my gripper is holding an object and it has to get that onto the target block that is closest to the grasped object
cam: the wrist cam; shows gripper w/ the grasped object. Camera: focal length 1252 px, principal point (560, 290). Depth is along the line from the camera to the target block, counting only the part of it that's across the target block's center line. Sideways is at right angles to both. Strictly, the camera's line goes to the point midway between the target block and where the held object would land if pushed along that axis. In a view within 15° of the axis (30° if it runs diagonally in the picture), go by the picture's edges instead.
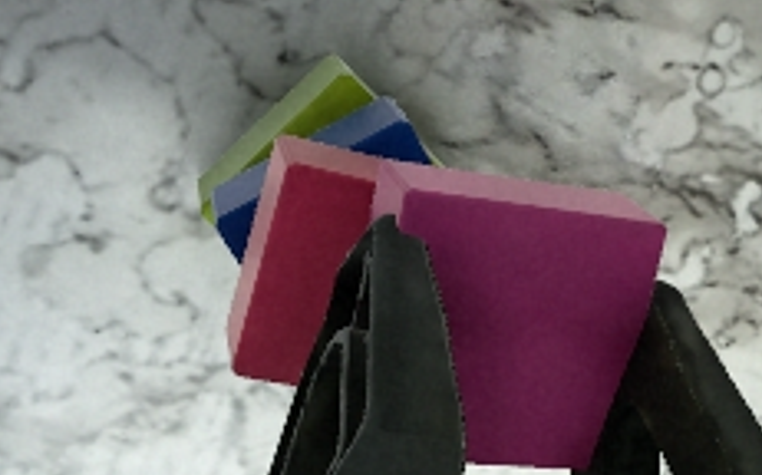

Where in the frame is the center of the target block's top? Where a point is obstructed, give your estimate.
(375, 296)
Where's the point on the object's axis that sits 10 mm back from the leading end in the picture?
(504, 327)
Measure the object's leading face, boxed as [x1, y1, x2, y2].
[336, 157, 623, 422]
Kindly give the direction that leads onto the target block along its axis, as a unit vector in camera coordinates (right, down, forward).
[-0.30, -0.37, 0.88]
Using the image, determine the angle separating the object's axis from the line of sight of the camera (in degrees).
24°
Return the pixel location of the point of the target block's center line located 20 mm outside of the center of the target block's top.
(404, 361)
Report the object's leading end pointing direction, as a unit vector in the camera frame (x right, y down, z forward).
[-0.32, -0.32, 0.89]
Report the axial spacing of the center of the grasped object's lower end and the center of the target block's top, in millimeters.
17 mm
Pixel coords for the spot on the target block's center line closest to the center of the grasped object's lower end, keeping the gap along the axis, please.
(399, 349)
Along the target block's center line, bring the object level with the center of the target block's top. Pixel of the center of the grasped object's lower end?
(450, 250)
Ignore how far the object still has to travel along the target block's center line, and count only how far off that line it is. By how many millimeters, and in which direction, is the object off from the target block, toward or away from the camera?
1 mm toward the camera
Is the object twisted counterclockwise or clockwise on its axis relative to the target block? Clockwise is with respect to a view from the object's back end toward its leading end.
Counterclockwise
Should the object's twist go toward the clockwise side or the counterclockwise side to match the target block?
clockwise
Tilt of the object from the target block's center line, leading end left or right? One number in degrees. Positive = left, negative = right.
2
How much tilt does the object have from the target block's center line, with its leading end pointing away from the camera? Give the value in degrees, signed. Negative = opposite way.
2
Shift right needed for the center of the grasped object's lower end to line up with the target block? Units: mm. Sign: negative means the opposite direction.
-11
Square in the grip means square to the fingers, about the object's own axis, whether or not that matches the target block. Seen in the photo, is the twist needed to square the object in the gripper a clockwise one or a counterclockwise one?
It's a clockwise twist.
